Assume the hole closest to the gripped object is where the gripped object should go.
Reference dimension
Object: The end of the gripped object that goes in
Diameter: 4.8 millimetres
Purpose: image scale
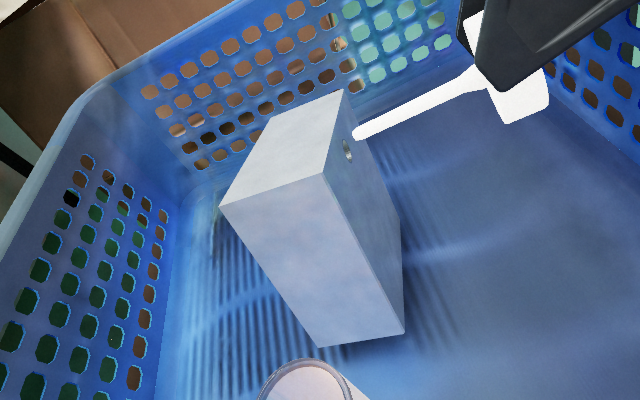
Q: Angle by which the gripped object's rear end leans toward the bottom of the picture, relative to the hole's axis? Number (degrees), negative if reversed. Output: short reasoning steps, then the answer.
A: Leading end at [354, 136]
30 mm back along its center line: [436, 96]
If it were straight, that would be at [440, 105]
The difference has a component of 9.3 px toward the top of the picture
At about 3.14 px/mm, that's 9.3 / 3.14 = 3.0 mm
Its rear end leans asin(3.0 / 30) = 6° that way, so its leading end points toward the bottom of the picture
=> -6
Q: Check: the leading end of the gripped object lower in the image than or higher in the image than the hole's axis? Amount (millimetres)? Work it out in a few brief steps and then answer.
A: Leading end at [354, 136], hole at [347, 151]
Gap along the axis ≈ 5.1 mm
Pushed straight in, it lands at [341, 140]
Its miss has a component of 11.6 px toward the top of the picture
Scale that way ≈ 2.8 px/mm
Offset = 11.6 / 2.8 = 4.1 mm
=> Higher, 4.1 mm
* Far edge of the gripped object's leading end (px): [355, 135]
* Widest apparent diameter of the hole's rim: 23 px
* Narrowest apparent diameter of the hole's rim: 6 px
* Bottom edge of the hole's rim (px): [350, 161]
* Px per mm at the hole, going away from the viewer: 0.7
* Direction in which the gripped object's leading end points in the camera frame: [-0.84, 0.36, 0.40]
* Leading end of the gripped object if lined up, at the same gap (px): [360, 146]
